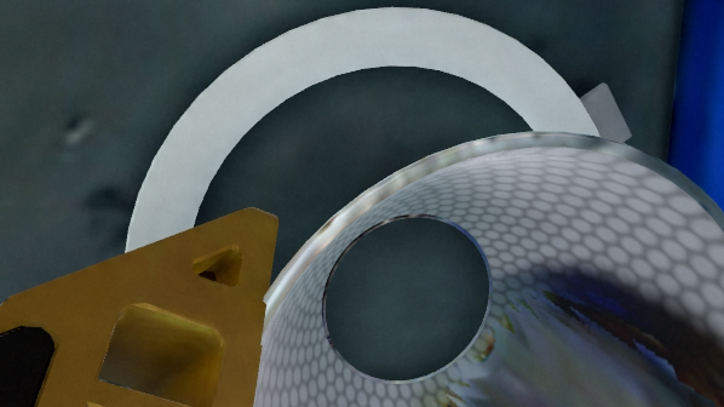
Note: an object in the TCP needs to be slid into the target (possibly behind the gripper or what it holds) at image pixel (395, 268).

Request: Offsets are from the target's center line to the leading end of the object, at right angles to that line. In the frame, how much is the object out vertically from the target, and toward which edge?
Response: 4 mm, toward the bottom edge
